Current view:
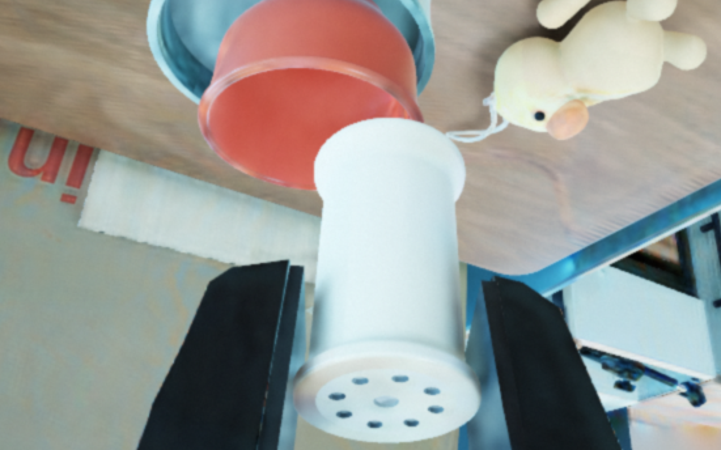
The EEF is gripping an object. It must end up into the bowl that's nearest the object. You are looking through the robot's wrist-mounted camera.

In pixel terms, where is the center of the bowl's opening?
(312, 135)

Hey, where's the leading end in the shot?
(389, 173)

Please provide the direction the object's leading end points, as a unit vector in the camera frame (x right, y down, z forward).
[0.01, -0.76, 0.65]

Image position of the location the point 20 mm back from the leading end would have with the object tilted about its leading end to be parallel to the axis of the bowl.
(386, 266)

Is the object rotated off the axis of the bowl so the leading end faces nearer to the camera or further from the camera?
further

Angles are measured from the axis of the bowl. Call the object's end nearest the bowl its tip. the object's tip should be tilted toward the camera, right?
yes

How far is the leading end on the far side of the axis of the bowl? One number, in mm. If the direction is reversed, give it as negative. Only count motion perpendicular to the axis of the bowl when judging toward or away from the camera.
-7
